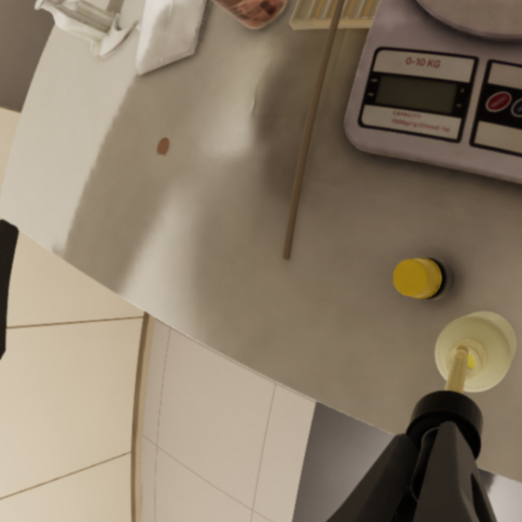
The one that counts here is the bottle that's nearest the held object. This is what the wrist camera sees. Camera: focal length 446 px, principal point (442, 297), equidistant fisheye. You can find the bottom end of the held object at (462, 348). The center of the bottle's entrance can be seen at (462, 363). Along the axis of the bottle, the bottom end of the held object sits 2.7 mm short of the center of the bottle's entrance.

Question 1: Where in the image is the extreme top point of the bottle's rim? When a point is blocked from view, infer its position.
(462, 351)
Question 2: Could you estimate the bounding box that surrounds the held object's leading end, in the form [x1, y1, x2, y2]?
[456, 342, 468, 354]
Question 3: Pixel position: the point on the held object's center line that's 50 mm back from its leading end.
(451, 403)
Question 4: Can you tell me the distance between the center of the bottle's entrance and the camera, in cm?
20.4 cm
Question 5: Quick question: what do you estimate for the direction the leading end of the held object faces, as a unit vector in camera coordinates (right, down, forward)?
[0.12, -0.28, 0.95]
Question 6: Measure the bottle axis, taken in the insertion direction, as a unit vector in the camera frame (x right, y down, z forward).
[0.23, -0.02, 0.97]
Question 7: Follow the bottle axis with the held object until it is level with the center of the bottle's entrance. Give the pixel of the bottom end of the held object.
(463, 347)
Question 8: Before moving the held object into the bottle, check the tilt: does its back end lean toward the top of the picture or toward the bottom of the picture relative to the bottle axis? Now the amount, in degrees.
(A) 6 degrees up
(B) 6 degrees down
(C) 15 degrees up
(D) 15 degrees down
D
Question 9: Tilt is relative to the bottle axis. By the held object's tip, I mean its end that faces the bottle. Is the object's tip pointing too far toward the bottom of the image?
No
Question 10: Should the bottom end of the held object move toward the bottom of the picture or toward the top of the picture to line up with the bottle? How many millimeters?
down, 7 mm
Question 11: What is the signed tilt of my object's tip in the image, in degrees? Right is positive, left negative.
-6°
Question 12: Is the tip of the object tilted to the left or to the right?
The tip is tilted to the left.
